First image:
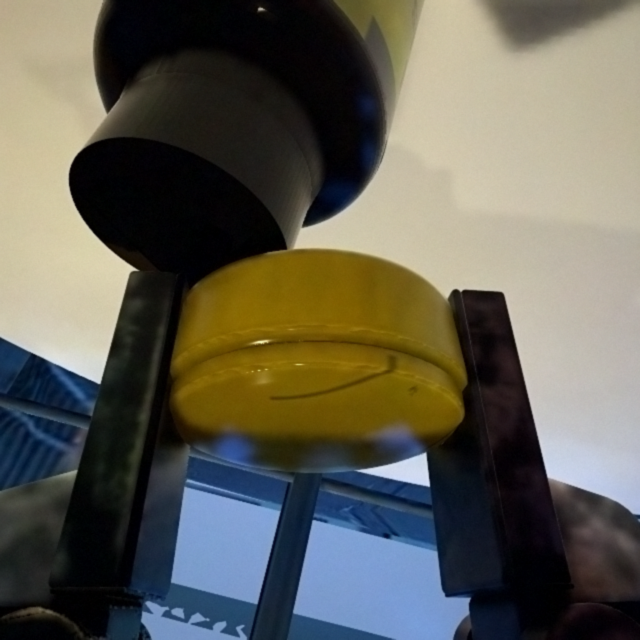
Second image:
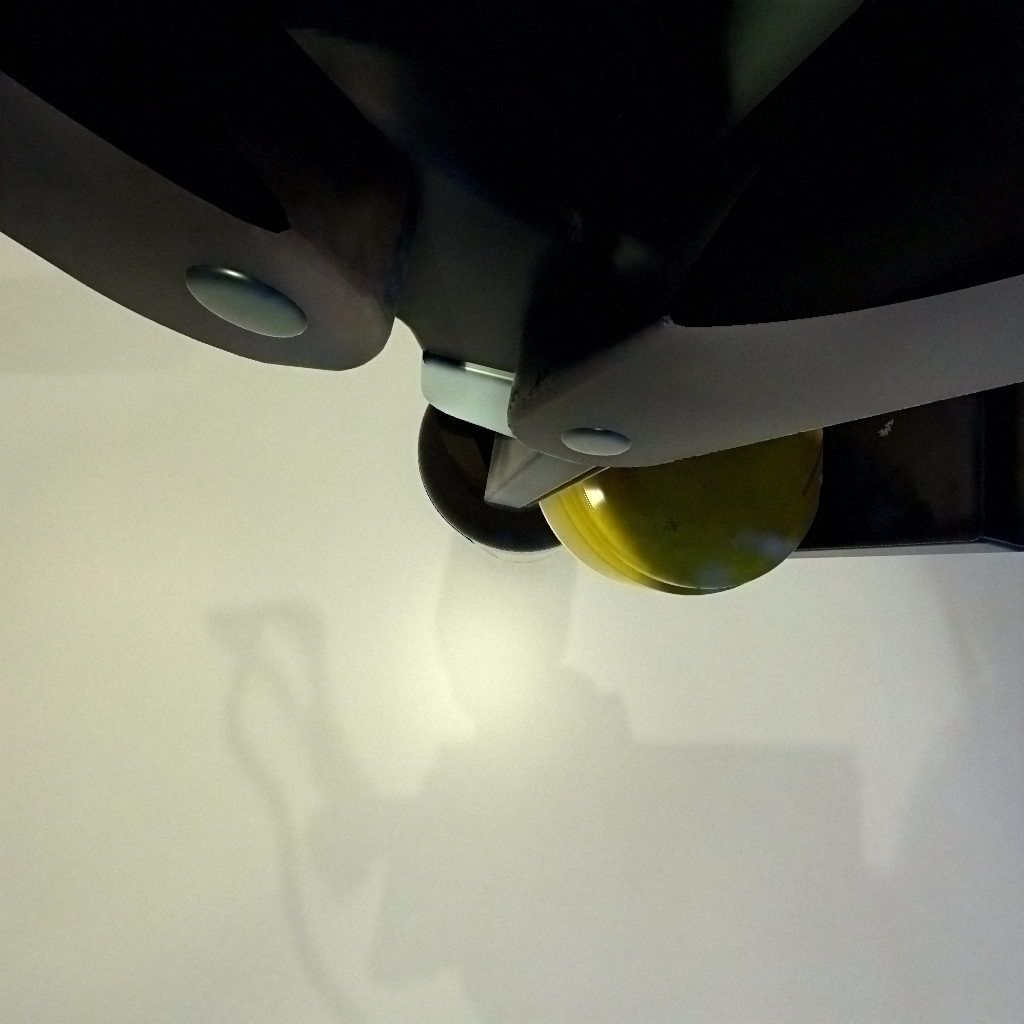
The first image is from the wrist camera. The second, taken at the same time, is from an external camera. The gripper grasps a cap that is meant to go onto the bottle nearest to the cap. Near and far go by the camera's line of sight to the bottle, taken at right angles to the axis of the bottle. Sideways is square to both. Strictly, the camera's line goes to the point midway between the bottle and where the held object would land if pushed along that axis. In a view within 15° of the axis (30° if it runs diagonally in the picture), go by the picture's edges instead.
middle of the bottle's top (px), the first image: (180, 233)
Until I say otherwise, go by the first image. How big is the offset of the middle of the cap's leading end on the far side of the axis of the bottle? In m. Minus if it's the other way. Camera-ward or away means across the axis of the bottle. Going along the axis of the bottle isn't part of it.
0.0035
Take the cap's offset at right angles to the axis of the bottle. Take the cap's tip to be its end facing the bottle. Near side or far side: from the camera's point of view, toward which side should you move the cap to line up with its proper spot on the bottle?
Near side
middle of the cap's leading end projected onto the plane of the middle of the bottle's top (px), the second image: (639, 472)
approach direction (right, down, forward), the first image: [0.23, -0.83, 0.52]
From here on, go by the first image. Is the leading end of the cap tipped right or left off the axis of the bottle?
left
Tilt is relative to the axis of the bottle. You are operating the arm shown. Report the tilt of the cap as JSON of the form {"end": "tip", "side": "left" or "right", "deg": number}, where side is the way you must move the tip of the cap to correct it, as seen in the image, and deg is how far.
{"end": "tip", "side": "right", "deg": 13}
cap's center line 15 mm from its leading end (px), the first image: (315, 434)
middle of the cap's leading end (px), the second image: (649, 464)
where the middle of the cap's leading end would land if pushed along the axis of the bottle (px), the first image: (324, 304)
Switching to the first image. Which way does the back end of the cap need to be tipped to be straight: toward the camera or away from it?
The back end needs to be tipped away from the camera.
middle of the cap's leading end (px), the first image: (315, 336)
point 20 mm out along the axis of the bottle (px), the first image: (118, 355)
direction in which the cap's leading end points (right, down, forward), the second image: [-0.23, 0.12, 0.97]
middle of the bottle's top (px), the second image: (524, 404)
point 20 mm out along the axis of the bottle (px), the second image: (527, 350)
